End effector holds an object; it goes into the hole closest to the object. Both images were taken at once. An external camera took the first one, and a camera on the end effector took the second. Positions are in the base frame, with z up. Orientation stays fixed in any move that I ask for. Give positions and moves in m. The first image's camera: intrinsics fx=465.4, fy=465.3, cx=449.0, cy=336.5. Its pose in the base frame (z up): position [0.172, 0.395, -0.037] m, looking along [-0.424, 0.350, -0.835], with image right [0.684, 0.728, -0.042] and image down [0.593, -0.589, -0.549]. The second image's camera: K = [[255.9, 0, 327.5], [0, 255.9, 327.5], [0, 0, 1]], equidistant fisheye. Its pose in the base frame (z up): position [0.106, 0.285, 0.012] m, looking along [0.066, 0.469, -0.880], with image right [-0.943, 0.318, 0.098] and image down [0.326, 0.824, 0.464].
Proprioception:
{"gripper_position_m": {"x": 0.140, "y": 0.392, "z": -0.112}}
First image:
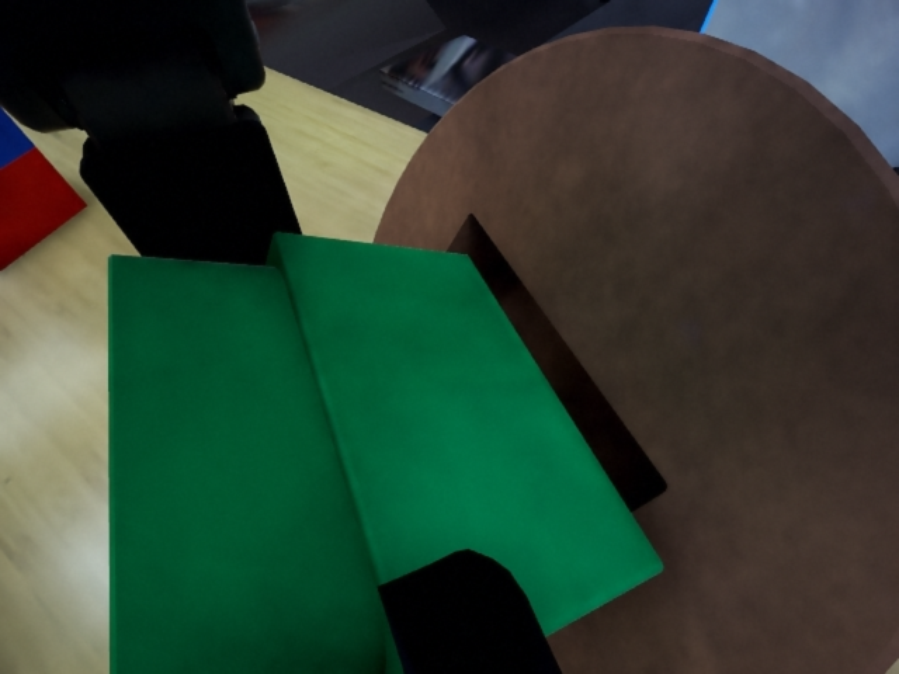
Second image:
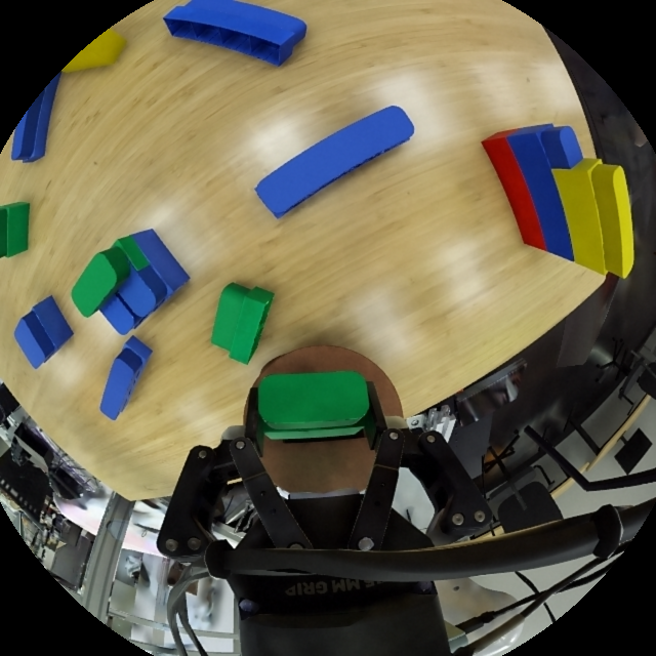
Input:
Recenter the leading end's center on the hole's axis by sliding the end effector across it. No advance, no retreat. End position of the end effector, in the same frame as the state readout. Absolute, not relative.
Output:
{"x": 0.131, "y": 0.396, "z": -0.111}
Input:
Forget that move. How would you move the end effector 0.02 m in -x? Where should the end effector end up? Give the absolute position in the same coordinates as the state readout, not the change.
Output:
{"x": 0.120, "y": 0.392, "z": -0.112}
